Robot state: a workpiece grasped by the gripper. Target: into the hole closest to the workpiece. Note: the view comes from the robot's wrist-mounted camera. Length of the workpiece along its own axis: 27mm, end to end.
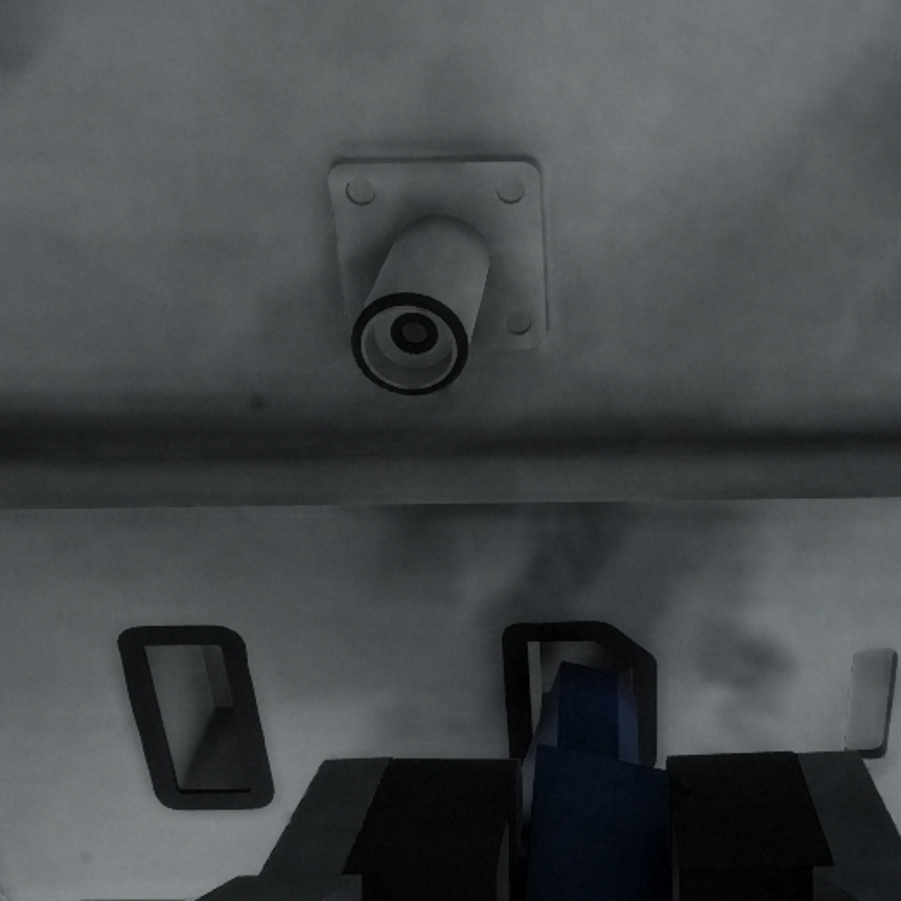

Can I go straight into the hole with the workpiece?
Yes. It's lined up and straight, so slide it straight in.
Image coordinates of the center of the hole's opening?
(581, 714)
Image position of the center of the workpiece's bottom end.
(576, 737)
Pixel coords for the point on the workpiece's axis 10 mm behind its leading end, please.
(573, 834)
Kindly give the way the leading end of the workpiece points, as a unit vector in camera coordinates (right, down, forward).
[-0.01, -0.40, 0.91]
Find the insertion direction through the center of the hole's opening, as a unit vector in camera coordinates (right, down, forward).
[-0.01, -0.40, 0.92]
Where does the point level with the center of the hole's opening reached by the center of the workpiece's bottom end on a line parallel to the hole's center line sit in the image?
(577, 718)
